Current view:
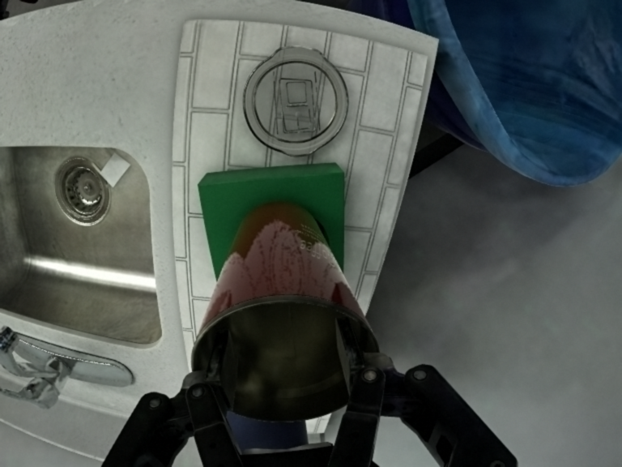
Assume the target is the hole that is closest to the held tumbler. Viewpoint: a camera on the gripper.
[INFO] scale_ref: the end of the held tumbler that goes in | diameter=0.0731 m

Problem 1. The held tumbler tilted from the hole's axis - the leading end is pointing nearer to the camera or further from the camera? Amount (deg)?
1° further
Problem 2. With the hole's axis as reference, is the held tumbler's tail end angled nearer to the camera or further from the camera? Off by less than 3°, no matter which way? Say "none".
none
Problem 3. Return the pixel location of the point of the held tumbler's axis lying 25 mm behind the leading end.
(279, 254)
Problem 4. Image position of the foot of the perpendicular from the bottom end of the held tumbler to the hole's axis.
(287, 251)
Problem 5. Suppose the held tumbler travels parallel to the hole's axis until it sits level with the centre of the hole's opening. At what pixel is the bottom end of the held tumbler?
(278, 238)
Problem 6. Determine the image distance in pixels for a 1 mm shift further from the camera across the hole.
1.0
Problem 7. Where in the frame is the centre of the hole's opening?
(287, 249)
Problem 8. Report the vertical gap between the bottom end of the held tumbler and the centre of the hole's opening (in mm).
3.5
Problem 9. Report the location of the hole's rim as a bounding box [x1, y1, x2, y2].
[244, 209, 329, 284]
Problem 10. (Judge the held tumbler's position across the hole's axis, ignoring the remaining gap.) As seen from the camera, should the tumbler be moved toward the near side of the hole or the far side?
far
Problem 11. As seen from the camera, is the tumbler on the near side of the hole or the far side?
near
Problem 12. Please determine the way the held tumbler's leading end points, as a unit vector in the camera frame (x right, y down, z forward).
[-0.11, -0.41, 0.90]
